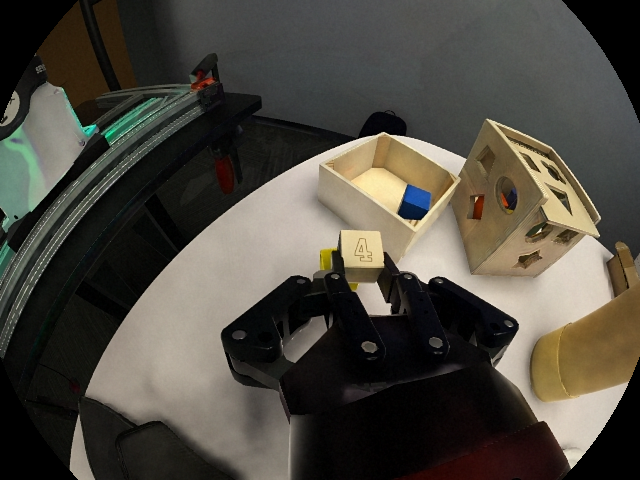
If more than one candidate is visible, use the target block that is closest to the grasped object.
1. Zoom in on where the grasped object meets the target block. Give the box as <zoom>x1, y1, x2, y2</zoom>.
<zoom>300, 220, 430, 350</zoom>
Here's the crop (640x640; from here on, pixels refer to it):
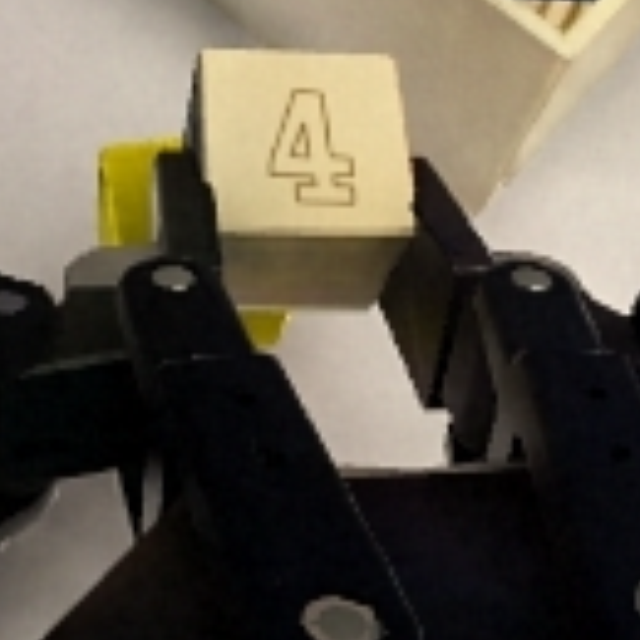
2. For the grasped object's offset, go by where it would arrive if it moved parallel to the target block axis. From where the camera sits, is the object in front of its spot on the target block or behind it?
in front
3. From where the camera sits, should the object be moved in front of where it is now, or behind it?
behind
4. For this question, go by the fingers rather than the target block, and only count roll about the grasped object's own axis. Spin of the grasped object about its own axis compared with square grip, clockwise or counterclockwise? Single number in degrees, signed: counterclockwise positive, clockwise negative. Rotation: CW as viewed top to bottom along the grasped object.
0.5
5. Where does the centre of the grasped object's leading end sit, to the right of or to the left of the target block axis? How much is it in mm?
right, 12.2 mm
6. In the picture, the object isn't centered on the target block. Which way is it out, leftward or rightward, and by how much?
Rightward, 12.2 mm
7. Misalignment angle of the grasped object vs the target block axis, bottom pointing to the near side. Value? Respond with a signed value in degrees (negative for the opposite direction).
-2.1
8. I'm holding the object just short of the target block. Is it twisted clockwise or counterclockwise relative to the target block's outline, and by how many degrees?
Clockwise, 8.6 degrees.
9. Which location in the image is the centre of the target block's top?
(201, 210)
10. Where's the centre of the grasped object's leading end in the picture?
(274, 228)
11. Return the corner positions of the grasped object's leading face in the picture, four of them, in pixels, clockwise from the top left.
(180, 145), (354, 149), (372, 314), (185, 314)
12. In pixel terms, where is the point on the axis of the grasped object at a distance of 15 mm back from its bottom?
(290, 183)
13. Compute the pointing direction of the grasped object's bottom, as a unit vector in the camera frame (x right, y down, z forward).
[-0.03, 0.54, 0.84]
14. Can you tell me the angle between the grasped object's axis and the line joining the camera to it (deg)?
28.0°
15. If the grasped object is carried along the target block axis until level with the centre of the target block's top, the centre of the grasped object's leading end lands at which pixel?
(269, 244)
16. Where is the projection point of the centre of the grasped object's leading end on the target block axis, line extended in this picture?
(204, 193)
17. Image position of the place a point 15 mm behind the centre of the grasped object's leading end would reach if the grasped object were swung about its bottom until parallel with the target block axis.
(290, 179)
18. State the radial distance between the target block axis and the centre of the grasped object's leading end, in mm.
12.6 mm
